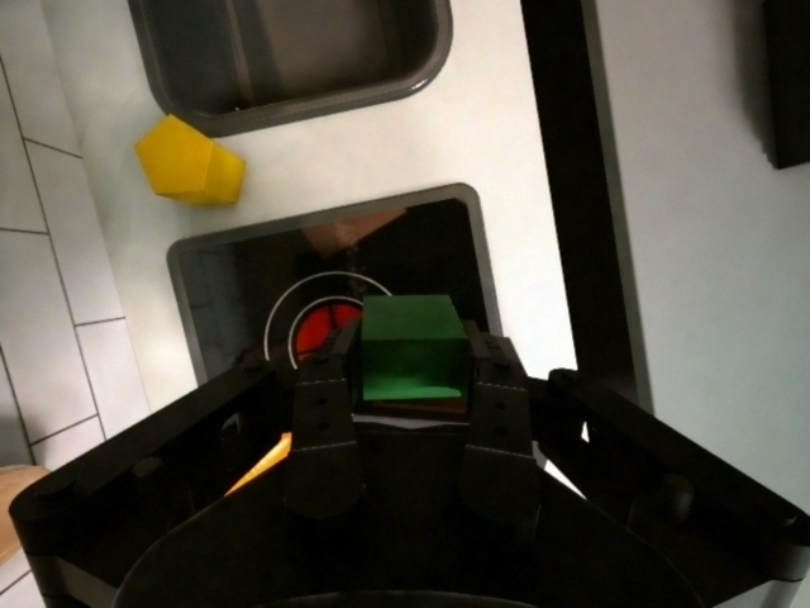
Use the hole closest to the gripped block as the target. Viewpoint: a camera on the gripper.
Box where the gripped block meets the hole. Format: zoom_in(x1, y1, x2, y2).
zoom_in(210, 250, 520, 560)
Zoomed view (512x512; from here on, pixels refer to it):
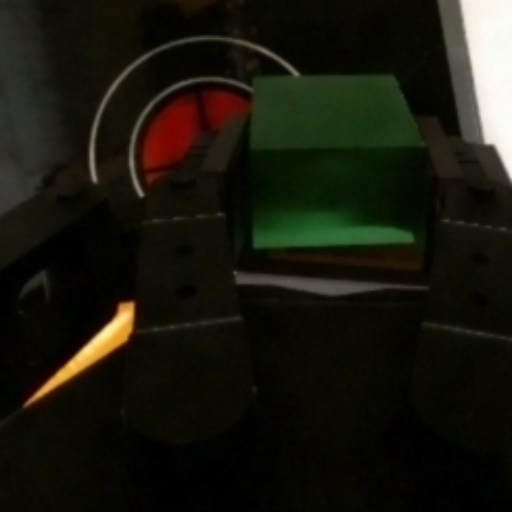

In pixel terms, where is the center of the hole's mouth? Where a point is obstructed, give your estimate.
(362, 209)

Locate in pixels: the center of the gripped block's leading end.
(327, 197)

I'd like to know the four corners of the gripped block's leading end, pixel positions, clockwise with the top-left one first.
(255, 160), (387, 157), (415, 243), (252, 248)

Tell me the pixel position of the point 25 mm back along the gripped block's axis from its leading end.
(330, 110)

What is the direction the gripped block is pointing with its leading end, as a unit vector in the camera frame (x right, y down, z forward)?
[-0.02, 0.91, 0.42]

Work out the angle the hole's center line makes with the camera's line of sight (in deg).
56 degrees

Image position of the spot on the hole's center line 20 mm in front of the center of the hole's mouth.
(370, 142)

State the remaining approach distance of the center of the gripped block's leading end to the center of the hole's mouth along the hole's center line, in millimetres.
4.9 mm

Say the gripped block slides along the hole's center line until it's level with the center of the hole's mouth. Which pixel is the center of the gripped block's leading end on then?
(326, 213)

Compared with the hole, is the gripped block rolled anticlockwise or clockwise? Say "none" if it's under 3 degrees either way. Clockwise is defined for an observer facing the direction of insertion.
anticlockwise

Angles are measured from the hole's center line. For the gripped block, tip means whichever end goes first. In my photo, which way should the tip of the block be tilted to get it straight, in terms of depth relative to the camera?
Toward the camera

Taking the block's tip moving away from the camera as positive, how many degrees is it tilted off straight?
2°

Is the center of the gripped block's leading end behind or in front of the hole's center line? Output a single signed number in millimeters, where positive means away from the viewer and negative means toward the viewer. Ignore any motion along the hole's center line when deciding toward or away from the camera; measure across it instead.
-4.1

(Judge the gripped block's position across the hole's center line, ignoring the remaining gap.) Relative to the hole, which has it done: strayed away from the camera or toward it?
toward

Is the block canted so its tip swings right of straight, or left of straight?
Right

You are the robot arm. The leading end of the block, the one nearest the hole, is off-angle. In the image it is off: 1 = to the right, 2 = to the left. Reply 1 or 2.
1

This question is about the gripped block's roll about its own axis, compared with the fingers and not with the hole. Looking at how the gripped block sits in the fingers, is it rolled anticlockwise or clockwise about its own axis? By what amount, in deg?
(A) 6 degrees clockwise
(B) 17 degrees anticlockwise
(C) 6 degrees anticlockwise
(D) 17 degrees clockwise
C

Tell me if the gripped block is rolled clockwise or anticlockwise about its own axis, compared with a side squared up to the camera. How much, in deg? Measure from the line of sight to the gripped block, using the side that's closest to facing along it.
anticlockwise, 6 degrees

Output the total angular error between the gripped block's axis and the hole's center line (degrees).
4 degrees
